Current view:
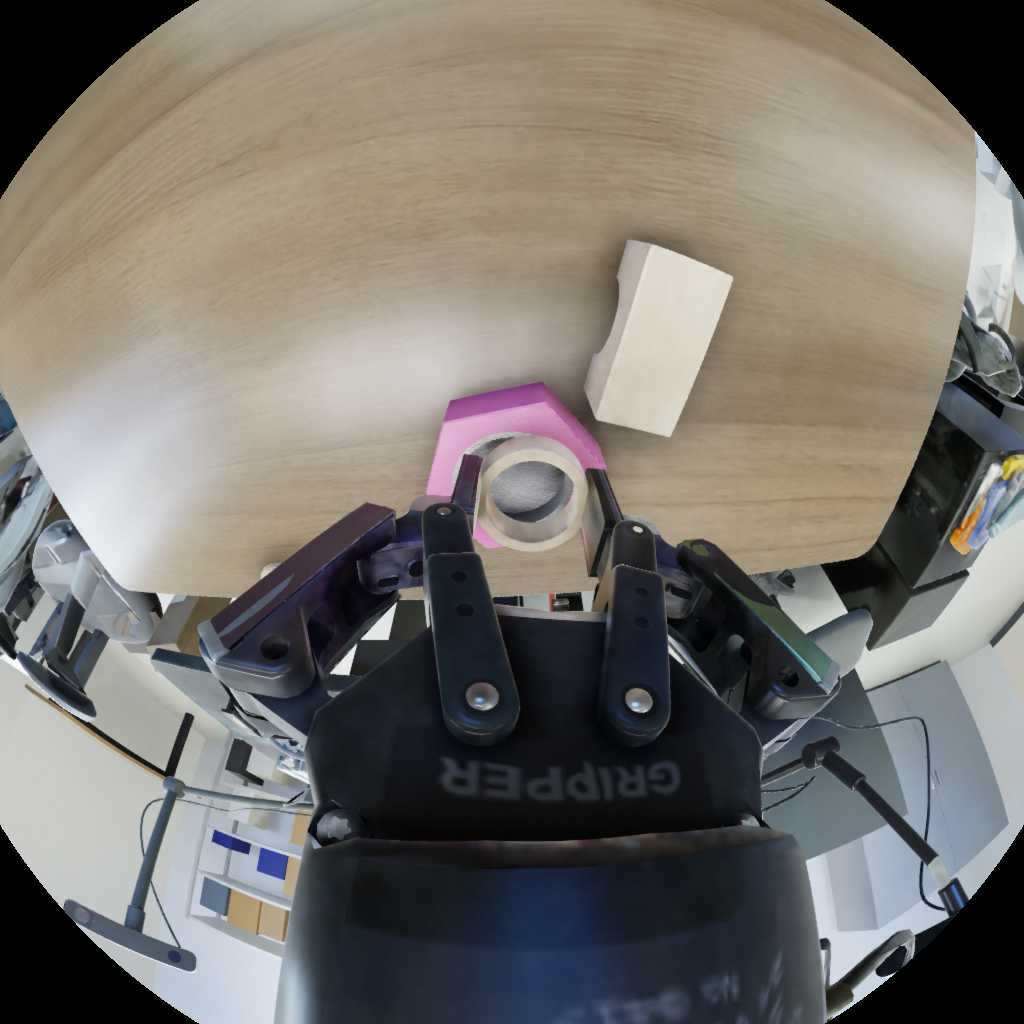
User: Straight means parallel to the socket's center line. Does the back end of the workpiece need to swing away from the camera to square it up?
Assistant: Yes
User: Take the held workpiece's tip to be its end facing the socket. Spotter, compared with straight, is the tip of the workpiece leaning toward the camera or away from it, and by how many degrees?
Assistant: Away from the camera, 10°
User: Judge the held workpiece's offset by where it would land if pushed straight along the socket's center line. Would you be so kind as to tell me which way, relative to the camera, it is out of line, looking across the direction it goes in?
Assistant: Toward the camera
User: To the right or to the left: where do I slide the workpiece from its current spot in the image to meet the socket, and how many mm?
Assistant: To the left, 7.2 mm
